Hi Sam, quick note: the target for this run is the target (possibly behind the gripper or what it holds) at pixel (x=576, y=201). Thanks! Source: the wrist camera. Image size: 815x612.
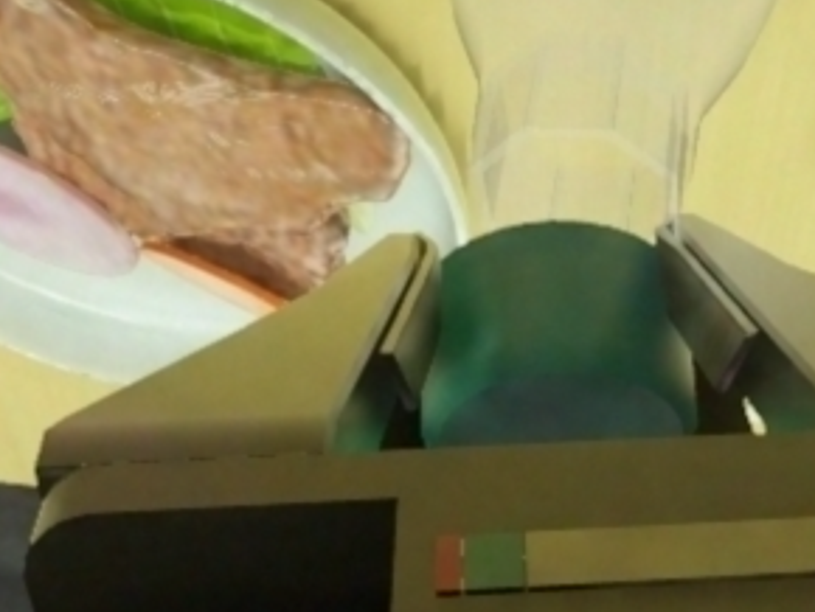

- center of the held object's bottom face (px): (554, 310)
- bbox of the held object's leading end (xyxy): [417, 220, 691, 389]
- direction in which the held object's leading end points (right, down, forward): [-0.05, -0.81, 0.59]
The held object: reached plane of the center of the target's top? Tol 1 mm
no
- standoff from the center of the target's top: 7.8 mm
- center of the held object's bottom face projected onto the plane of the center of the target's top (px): (562, 259)
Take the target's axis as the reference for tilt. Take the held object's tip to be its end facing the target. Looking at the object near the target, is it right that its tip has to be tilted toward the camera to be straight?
Yes
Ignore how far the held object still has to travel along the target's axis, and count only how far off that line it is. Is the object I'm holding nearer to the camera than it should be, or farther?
It's farther than it should be.
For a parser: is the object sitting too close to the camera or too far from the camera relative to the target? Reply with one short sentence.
It is too far from the camera.
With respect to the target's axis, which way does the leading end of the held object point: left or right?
left
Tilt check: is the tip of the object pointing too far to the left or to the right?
left
